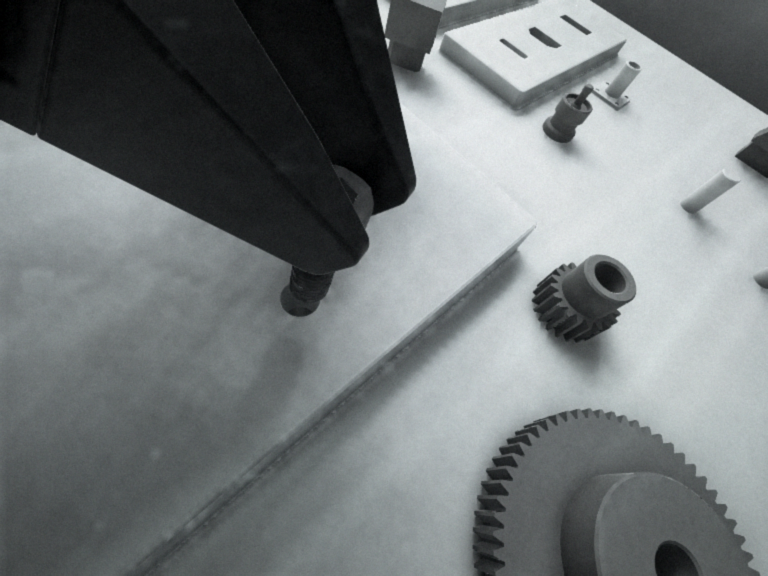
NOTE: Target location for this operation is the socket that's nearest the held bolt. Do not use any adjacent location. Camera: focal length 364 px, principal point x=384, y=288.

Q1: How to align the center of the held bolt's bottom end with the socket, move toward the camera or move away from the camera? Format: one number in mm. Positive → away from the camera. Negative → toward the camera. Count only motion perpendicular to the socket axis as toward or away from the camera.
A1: 1.6
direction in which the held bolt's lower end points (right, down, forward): [-0.29, 0.48, 0.83]
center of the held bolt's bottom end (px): x=309, y=286
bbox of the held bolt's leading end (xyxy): [289, 270, 328, 303]
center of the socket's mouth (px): x=300, y=298

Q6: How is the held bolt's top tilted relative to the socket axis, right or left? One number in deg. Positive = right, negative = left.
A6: 5
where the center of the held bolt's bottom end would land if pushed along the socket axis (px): x=307, y=305
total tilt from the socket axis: 5 degrees
